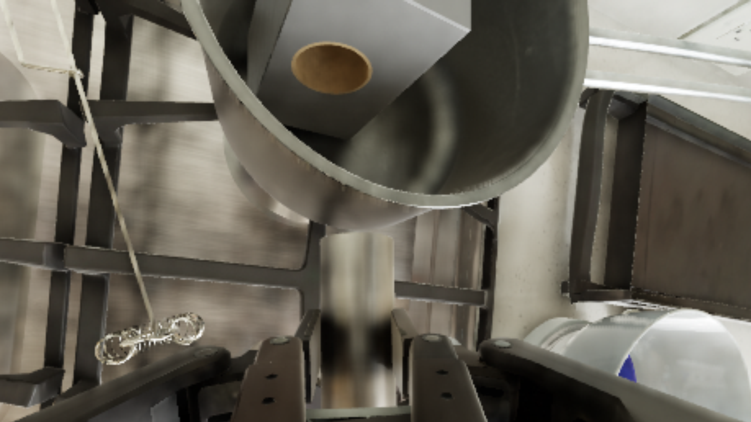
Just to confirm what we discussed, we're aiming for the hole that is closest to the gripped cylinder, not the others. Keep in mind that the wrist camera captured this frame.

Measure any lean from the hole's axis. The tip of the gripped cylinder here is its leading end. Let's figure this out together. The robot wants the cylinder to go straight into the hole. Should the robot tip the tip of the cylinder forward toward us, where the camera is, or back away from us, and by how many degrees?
Forward toward us, 3 degrees.
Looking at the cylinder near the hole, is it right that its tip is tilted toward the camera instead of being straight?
No
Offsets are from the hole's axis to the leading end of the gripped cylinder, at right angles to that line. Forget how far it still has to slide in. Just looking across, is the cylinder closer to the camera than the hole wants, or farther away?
closer
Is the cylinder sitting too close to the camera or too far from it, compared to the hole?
Too close
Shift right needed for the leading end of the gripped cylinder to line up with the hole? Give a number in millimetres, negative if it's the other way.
-10.9
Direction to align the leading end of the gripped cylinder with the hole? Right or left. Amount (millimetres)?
10.9 mm left
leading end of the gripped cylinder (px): [357, 240]
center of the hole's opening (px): [332, 71]
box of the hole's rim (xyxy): [294, 44, 368, 92]
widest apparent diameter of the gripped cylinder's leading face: 74 px
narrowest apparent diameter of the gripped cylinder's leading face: 15 px
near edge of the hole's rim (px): [330, 44]
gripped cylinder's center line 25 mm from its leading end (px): [357, 299]
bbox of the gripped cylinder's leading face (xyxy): [320, 232, 393, 247]
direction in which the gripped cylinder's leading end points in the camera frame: [-0.01, -1.00, 0.04]
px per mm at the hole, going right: 2.2
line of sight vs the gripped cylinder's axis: 78°
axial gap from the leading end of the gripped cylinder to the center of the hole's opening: 77.5 mm
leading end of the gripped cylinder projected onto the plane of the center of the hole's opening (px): [357, 57]
